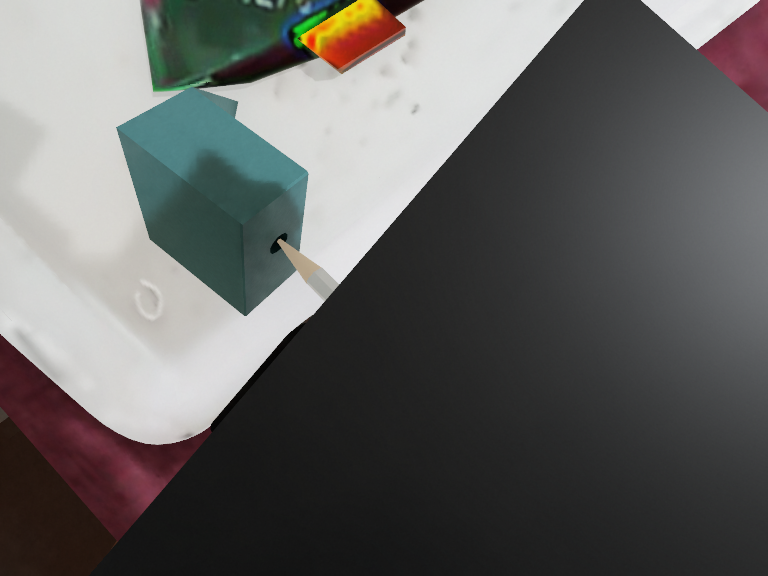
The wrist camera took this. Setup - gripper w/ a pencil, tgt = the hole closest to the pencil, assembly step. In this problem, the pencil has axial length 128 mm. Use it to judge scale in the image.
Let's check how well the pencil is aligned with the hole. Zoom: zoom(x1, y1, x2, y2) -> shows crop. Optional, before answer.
zoom(250, 200, 360, 310)
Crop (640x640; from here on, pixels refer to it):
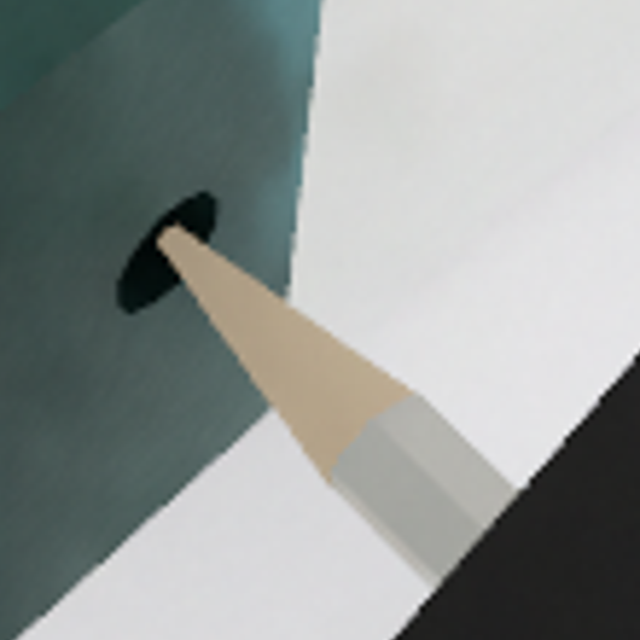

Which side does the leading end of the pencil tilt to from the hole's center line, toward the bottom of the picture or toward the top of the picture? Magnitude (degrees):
Up, 7 deg

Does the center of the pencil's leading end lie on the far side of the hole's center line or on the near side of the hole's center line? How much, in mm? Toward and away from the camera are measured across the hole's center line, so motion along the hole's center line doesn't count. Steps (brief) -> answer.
Leading end at (168, 234), hole at (168, 252)
Gap along the axis ≈ 0.2 mm
Pushed straight in, it lands at (165, 232)
Its miss has a component of 14.3 px to the near side
Scale that way ≈ 8.26 px/mm
Offset = 14.3 / 8.26 = 1.7 mm
Answer: Near side, 1.7 mm

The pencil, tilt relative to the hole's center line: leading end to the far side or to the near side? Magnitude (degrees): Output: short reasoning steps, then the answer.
Leading end at (168, 234)
10 mm back along its center line: (315, 381)
If it were straight, that would be at (333, 361)
The difference has a component of 0.0 px to the near side
At about 6.95 px/mm, that's 0.0 / 6.95 = 0.0 mm
Its tail end leans asin(0.0 / 10) = 0° that way
Answer: 0 deg
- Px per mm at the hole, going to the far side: 8.2
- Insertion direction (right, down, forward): [-0.79, -0.59, 0.17]
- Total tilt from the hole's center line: 7 deg
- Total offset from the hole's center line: 1.8 mm
